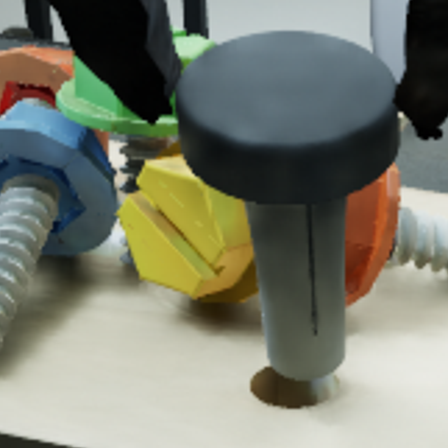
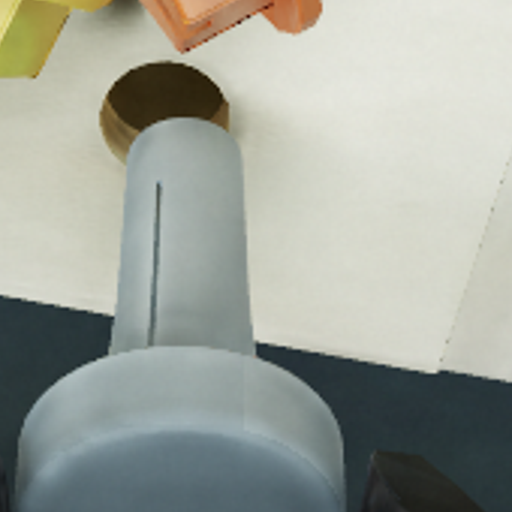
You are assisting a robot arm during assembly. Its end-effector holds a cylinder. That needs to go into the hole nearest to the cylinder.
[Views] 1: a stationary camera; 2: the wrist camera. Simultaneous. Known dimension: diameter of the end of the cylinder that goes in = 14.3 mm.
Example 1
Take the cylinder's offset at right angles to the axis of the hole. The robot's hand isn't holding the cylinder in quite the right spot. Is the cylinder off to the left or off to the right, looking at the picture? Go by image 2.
It's off to the right.
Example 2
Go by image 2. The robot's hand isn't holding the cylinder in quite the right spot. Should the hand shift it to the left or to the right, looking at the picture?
It should shift it to the left.
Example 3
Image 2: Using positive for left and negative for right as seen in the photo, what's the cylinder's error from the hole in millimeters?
-2.5 mm
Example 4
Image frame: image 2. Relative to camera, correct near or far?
Near
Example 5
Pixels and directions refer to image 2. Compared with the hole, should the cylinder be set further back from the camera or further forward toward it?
Further forward
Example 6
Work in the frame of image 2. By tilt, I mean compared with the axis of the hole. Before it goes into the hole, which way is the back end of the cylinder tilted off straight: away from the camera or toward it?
The back end is tilted 14° away from the camera.
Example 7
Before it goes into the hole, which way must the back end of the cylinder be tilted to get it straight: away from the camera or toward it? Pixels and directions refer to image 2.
The back end must be tilted 14° toward the camera.
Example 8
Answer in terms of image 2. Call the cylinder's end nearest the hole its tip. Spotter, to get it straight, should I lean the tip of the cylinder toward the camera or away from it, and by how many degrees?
Away from the camera, 14°
